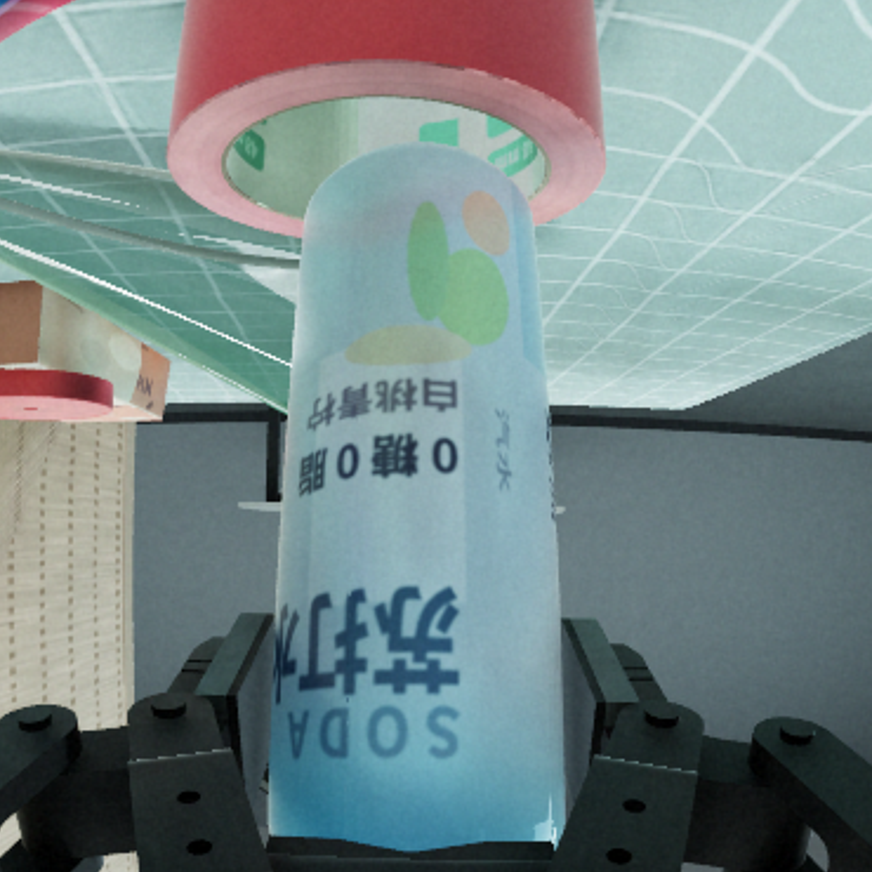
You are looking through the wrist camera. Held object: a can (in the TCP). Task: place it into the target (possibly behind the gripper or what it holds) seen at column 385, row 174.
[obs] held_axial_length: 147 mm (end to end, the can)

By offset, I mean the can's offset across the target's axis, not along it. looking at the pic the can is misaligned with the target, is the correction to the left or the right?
to the left
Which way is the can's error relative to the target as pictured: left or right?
Right
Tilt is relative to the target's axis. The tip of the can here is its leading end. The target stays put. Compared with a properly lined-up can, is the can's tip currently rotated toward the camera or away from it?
The tip is rotated 19.0° away from the camera.
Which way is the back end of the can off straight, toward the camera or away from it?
Toward the camera, by 19.0°.
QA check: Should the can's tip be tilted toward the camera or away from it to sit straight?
The tip should be tilted 19.0° toward the camera.
